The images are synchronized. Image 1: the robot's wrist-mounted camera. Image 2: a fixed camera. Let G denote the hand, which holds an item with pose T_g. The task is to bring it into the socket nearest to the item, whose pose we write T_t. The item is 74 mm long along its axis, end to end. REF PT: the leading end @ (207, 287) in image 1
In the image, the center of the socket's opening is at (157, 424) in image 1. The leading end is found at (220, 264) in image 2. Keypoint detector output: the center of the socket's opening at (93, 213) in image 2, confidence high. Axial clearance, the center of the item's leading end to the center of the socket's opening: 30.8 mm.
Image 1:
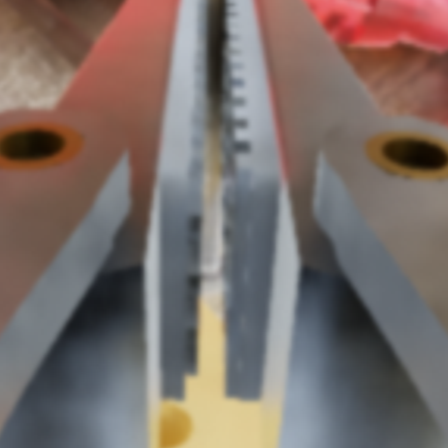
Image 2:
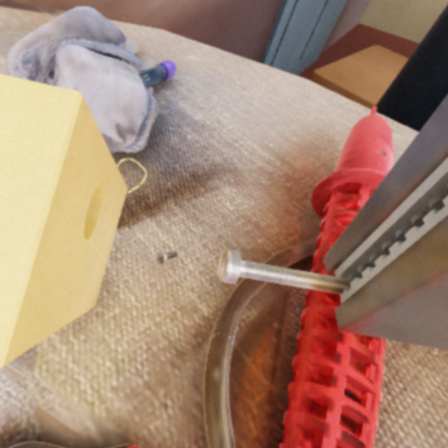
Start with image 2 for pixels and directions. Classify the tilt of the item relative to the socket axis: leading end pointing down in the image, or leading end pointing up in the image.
down

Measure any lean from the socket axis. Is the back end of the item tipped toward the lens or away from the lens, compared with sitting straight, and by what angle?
Away from the lens, 3°

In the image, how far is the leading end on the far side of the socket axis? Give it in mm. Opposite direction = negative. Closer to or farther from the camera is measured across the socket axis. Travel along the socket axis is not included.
-2.8

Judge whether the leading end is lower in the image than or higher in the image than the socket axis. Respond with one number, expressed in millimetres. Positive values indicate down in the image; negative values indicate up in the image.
3.9

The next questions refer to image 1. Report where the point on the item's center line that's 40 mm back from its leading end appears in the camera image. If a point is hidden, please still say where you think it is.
(215, 35)

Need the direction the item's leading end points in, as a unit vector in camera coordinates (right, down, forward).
[-0.02, 0.86, 0.50]

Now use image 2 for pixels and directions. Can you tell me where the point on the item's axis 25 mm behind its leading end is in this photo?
(337, 285)

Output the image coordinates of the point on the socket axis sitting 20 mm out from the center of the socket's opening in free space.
(176, 235)

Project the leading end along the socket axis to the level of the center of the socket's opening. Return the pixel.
(86, 228)

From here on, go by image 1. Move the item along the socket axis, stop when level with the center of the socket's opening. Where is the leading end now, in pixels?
(184, 427)

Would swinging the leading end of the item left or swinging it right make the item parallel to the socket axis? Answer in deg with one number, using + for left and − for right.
6
